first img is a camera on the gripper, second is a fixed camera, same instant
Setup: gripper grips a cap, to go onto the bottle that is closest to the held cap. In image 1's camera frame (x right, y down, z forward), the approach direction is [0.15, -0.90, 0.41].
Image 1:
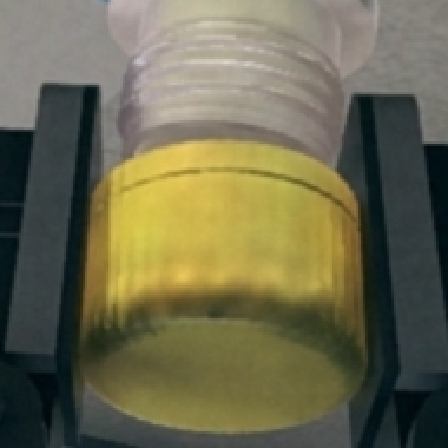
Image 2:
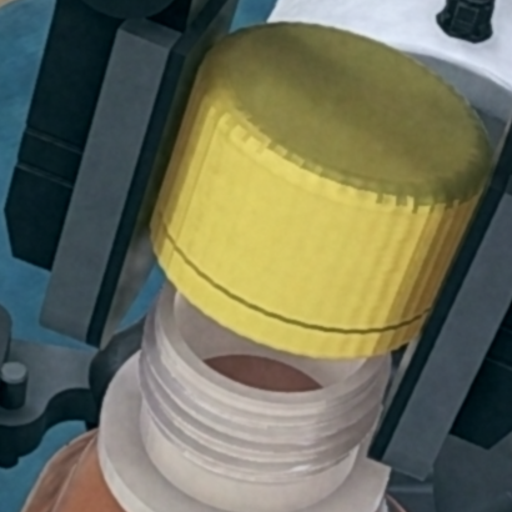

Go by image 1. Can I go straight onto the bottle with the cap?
No. Swing the cap's back end 5° to the left and 9° away from the viewer, pivoting on its leading end. Shift the cap 1.8 mm away from the viewer. Then guide it straight on.
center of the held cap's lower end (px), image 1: [222, 211]
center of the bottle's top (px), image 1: [224, 168]
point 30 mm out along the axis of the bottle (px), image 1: [195, 416]
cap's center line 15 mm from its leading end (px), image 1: [221, 329]
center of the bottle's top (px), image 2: [275, 317]
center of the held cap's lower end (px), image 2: [293, 265]
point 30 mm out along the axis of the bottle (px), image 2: [323, 103]
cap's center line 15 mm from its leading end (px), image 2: [335, 152]
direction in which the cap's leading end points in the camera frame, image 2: [-0.38, 0.72, 0.58]
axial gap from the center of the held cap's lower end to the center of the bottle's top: 6.4 mm
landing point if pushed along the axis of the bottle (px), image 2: [283, 307]
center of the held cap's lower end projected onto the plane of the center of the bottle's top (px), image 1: [227, 162]
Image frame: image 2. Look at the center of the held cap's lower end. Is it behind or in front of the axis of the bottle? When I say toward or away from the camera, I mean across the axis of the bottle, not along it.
behind
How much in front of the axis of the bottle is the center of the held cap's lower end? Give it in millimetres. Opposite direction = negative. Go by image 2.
-1.8
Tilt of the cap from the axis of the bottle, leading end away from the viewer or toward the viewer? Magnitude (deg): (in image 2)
8° toward
